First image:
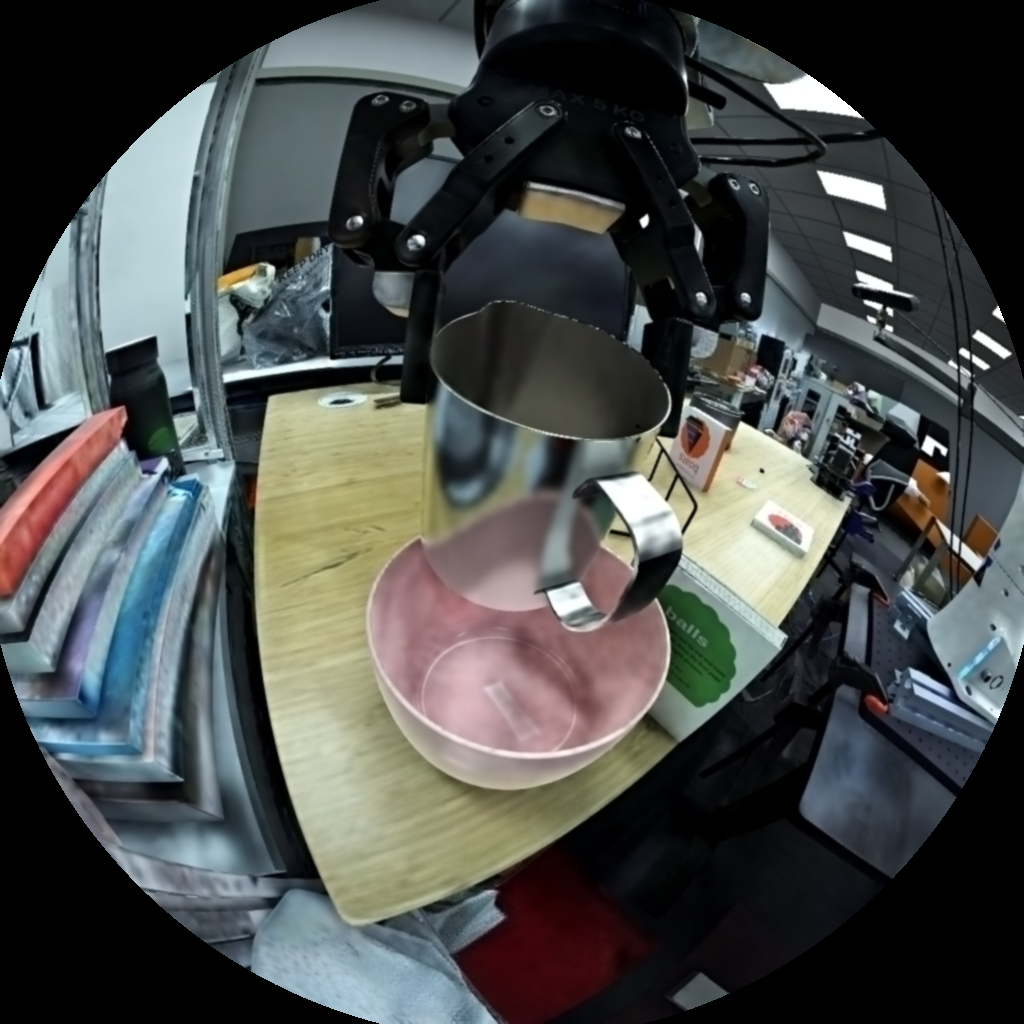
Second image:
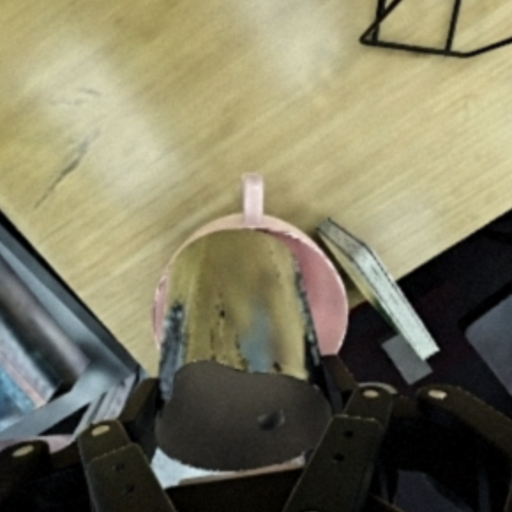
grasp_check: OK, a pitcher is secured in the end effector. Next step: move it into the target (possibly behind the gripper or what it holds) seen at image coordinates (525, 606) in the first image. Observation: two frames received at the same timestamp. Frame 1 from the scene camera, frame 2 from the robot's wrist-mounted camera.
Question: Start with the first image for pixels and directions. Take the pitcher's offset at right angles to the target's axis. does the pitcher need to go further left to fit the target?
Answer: no
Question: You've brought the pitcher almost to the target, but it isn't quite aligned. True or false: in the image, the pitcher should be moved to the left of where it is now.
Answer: False
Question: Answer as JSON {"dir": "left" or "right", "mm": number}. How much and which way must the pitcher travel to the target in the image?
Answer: {"dir": "right", "mm": 13.5}
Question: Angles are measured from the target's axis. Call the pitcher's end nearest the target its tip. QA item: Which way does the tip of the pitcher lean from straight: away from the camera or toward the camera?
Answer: The tip leans 18° away from the camera.
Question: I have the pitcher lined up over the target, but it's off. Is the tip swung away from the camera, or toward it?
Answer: Away from the camera.
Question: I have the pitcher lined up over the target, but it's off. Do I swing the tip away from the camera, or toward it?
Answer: Toward the camera.
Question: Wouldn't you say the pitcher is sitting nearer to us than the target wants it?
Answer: No
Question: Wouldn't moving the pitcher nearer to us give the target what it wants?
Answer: Yes
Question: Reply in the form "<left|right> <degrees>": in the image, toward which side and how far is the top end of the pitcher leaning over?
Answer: right 4
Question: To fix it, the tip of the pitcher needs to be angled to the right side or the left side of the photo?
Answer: It needs to be angled to the right side.
